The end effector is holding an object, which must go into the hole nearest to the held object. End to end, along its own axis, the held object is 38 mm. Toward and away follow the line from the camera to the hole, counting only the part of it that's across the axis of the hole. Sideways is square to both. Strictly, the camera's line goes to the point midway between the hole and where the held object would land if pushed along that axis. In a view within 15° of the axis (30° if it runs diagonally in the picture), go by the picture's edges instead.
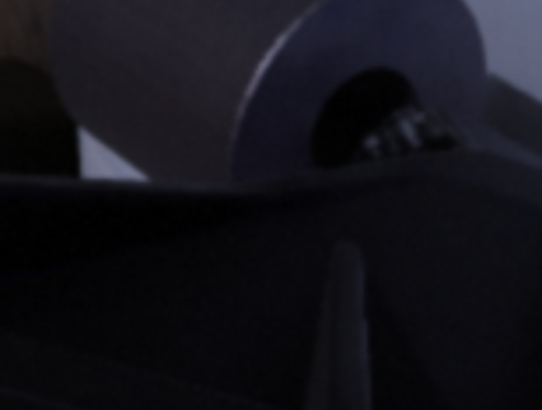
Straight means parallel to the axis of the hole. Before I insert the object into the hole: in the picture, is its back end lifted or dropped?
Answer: Dropped
